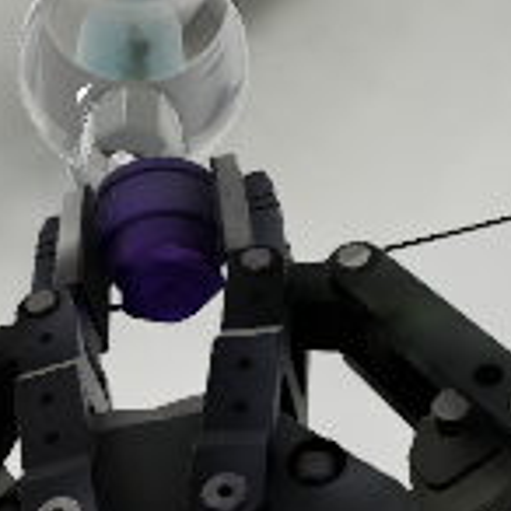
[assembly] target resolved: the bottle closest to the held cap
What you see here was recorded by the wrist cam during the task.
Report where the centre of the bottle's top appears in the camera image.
(131, 168)

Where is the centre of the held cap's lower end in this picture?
(158, 203)

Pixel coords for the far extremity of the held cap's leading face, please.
(157, 246)

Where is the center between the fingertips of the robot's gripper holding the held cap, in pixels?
(159, 202)

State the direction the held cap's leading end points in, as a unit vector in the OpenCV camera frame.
[-0.10, -0.64, 0.76]

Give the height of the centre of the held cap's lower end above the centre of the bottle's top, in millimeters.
13.1

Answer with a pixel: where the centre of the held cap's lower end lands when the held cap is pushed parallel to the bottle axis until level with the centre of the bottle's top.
(158, 173)

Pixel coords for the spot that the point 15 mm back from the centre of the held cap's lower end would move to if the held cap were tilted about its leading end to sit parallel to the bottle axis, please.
(159, 240)

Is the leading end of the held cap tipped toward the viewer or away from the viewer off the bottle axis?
toward

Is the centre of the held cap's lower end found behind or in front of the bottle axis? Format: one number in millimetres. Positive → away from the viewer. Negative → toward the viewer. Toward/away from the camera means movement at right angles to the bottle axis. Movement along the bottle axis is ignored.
+1.6
